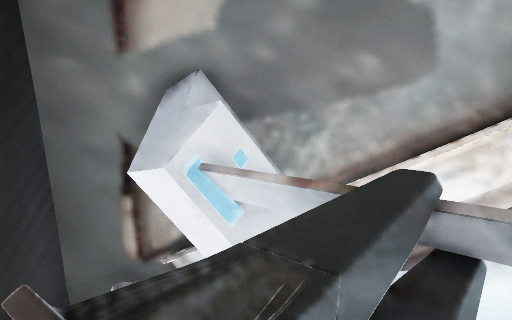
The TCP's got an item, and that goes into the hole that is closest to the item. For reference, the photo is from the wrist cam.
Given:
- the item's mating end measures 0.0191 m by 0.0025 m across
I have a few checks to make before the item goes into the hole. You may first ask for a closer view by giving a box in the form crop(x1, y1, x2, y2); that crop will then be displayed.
crop(190, 110, 390, 310)
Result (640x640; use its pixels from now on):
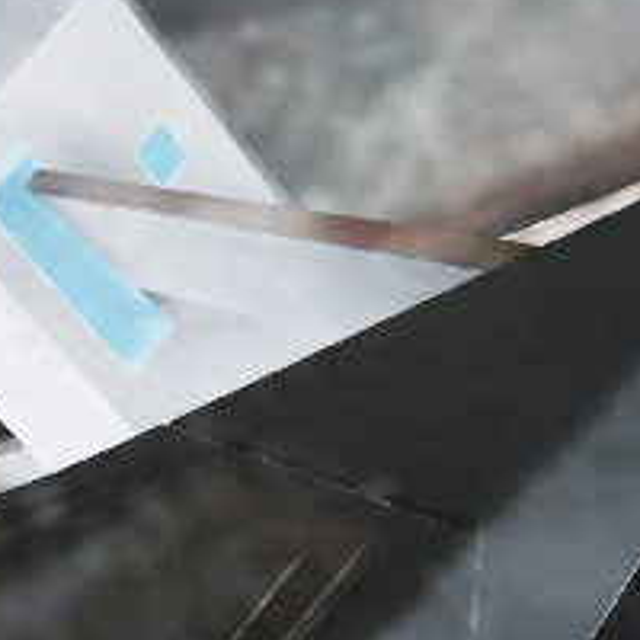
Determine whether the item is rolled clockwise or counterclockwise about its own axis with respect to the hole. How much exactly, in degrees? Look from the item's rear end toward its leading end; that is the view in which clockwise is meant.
11° counterclockwise
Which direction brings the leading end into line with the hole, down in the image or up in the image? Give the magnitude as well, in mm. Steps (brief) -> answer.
Leading end at [85, 230], hole at [77, 262]
Gap along the axis ≈ 1.1 mm
Pushed straight in, it lands at [78, 230]
Its miss has a component of 31.9 px up in the image
Scale that way ≈ 9.91 px/mm
Offset = 31.9 / 9.91 = 3.2 mm
Final answer: 3.2 mm down
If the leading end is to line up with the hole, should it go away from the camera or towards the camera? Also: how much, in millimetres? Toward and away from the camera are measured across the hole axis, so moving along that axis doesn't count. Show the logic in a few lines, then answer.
Leading end at [85, 230], hole at [77, 262]
Gap along the axis ≈ 1.1 mm
Pushed straight in, it lands at [78, 230]
Its miss has a component of 3.6 px away from the camera
Scale that way ≈ 8.11 px/mm
Offset = 3.6 / 8.11 = 0.4 mm
Final answer: 0.4 mm towards
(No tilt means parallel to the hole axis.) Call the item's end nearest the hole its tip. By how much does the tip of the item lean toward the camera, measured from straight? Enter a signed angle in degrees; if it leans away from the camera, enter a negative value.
-3°
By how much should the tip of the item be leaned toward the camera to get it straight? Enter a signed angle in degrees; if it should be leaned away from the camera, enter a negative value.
3°
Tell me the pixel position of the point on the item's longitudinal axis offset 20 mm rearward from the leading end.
[201, 254]
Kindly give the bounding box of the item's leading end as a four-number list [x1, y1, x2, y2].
[22, 168, 149, 286]
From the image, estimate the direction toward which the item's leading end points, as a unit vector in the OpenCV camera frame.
[-0.59, -0.08, 0.80]
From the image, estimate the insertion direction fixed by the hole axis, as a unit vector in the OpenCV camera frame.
[-0.63, 0.08, 0.77]
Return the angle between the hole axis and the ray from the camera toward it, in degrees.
35
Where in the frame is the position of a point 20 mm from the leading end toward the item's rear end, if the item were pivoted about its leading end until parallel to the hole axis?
[209, 219]
